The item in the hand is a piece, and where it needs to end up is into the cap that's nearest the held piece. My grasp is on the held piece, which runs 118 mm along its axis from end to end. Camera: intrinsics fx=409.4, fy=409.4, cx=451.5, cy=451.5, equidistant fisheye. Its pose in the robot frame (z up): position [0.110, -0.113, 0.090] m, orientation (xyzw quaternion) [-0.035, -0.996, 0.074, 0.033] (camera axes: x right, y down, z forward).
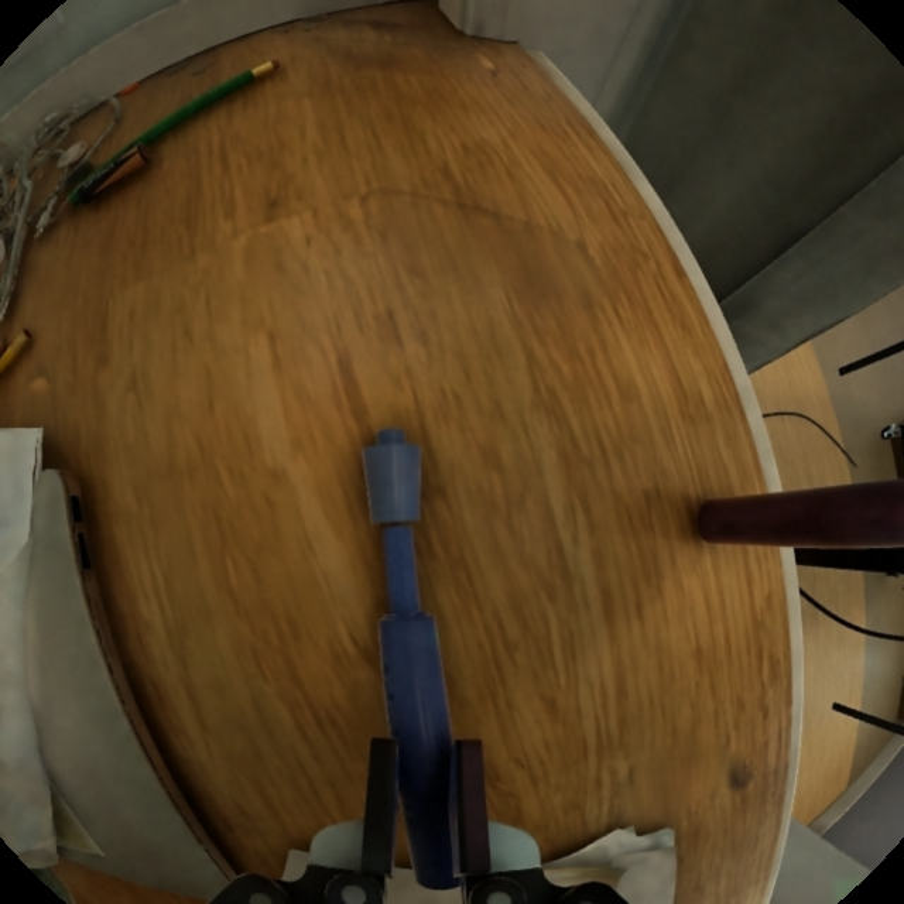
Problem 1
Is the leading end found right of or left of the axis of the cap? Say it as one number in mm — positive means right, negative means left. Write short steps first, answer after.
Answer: Leading end at (397, 528), cap at (395, 521)
Gap along the axis ≈ 2.1 mm
Pushed straight in, it lands at (397, 521)
Its miss has a component of 1.3 px right
Scale that way ≈ 3.3 px/mm
Offset = 1.3 / 3.3 = 0.4 mm
So: 0.4

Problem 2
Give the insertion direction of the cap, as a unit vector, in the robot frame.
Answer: [0.00, -1.00, 0.00]

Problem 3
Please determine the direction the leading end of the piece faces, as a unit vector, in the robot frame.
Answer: [0.03, -0.98, -0.20]

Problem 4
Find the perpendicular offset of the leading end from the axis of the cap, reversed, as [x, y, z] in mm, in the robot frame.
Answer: [0.7, 0.0, -3.8]

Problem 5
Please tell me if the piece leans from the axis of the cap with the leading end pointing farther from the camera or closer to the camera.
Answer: farther

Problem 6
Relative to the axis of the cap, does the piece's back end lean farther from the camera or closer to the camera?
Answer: closer
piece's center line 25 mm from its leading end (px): (405, 612)
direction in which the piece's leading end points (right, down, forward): [-0.11, -0.94, 0.34]
